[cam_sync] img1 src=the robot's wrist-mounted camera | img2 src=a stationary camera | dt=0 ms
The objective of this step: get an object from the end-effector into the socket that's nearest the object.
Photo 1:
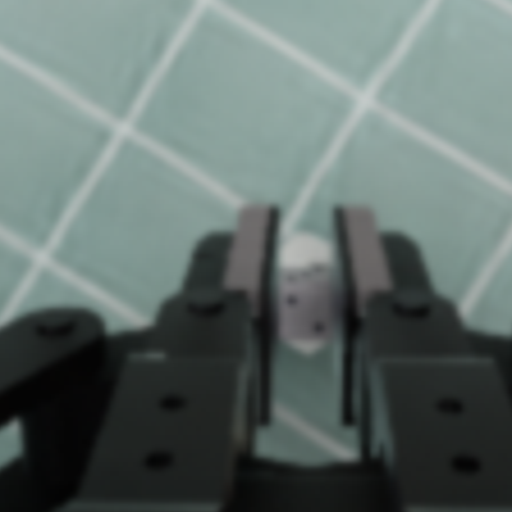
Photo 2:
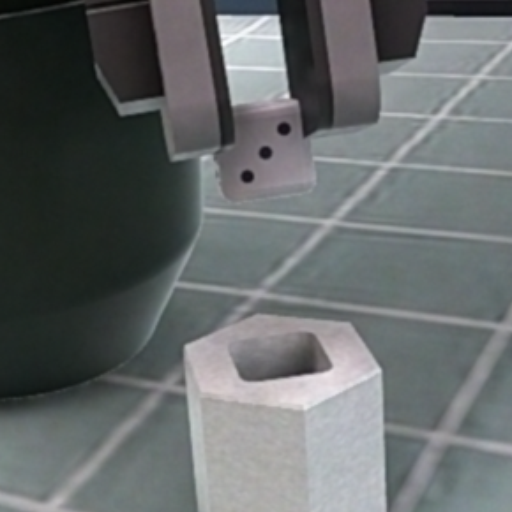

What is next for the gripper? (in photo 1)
Swing the object's rear end 14° up in the image, pivoting on its leading end. Twist it 5° counterclockwise, as seen from its rear end. Move the object 1.6 mm down in the image. Then slide it straight in.
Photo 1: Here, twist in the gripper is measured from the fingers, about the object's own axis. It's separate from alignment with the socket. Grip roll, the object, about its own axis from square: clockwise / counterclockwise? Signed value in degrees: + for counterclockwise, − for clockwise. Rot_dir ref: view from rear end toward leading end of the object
-1
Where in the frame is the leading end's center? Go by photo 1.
(304, 293)
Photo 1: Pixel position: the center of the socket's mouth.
(306, 293)
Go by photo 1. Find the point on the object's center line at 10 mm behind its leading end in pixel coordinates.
(305, 311)
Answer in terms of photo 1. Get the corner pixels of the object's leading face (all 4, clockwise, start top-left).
(275, 264), (335, 266), (333, 322), (274, 320)
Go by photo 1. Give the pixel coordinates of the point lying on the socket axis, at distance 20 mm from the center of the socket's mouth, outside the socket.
(303, 301)
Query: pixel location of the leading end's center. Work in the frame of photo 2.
(266, 195)
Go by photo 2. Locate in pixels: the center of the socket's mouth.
(278, 356)
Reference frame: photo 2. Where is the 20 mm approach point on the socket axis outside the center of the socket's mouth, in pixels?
(269, 214)
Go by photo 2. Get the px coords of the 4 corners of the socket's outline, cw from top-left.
(224, 341), (312, 329), (336, 371), (242, 384)
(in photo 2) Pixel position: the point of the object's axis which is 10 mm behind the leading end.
(256, 114)
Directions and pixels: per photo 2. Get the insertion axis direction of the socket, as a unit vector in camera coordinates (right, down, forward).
[0.11, 0.93, 0.35]
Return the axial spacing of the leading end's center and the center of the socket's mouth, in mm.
23.2
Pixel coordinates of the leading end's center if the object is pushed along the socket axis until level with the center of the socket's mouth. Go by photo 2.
(277, 362)
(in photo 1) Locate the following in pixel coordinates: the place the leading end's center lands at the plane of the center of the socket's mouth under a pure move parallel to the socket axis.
(308, 285)
